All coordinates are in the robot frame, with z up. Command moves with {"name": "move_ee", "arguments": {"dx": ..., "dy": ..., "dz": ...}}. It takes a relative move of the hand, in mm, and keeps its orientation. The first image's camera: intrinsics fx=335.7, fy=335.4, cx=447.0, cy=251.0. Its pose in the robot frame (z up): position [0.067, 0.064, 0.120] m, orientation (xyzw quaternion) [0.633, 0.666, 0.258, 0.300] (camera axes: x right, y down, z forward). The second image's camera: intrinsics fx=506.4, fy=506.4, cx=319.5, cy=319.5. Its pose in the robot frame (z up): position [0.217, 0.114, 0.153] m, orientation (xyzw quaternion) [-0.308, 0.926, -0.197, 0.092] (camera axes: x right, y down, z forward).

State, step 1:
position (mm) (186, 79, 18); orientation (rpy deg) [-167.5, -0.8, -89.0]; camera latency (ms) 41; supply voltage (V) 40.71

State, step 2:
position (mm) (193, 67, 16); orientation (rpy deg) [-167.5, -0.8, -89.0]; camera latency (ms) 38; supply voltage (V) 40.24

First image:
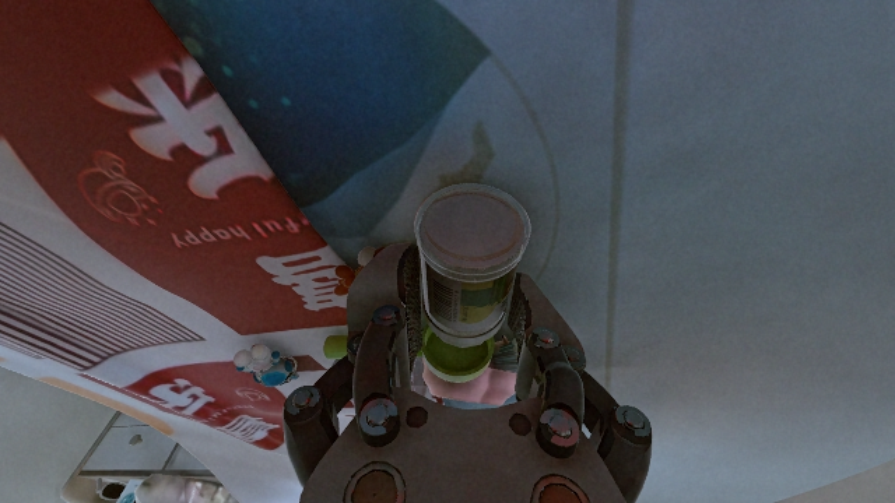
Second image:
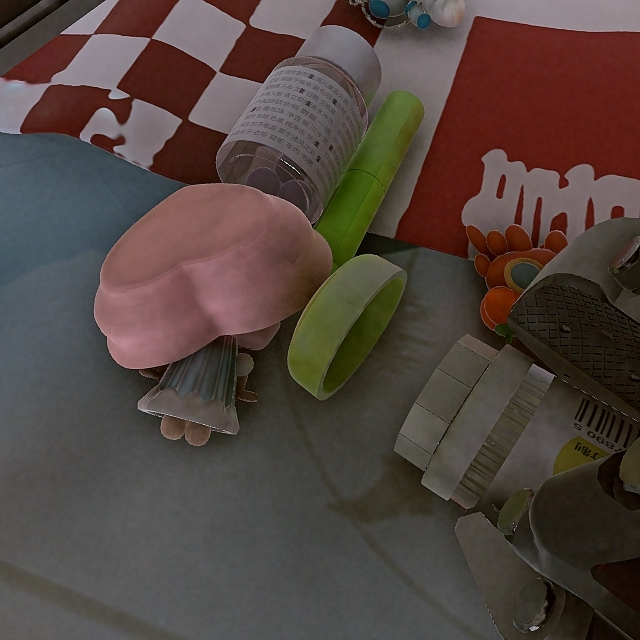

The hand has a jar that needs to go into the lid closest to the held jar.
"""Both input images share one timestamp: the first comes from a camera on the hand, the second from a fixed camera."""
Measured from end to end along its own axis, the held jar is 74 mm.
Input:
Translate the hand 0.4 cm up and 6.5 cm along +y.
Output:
{"name": "move_ee", "arguments": {"dx": 0, "dy": 65, "dz": 4}}
